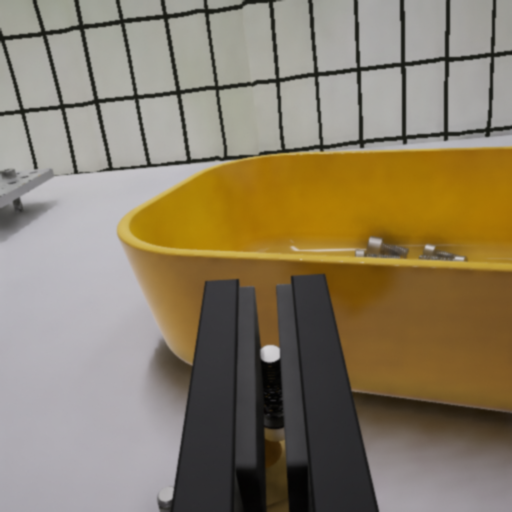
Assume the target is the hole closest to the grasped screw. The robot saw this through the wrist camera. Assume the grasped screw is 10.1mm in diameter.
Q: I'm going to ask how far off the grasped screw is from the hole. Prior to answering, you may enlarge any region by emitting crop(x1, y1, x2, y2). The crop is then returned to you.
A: crop(140, 232, 420, 512)
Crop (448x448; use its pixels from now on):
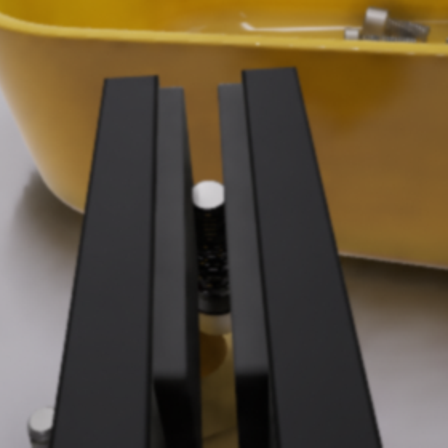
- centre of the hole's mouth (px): [189, 350]
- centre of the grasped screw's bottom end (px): [217, 307]
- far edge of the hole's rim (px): [187, 322]
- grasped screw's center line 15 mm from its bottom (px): [212, 246]
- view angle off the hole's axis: 45°
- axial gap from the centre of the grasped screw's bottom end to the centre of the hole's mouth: 9.8 mm
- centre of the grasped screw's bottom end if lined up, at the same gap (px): [184, 302]
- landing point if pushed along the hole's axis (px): [222, 355]
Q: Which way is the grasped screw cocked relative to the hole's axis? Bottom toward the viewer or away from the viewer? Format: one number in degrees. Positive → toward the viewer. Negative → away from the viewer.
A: -15
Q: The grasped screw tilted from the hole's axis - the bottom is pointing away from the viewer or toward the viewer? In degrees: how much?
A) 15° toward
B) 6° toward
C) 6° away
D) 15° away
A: D
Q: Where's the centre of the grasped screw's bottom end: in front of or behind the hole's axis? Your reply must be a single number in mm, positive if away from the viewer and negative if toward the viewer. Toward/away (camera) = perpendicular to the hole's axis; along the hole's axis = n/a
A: -1.9
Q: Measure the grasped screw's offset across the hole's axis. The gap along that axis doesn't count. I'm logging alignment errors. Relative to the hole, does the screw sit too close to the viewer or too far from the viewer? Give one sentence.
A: It sits too close to the viewer.
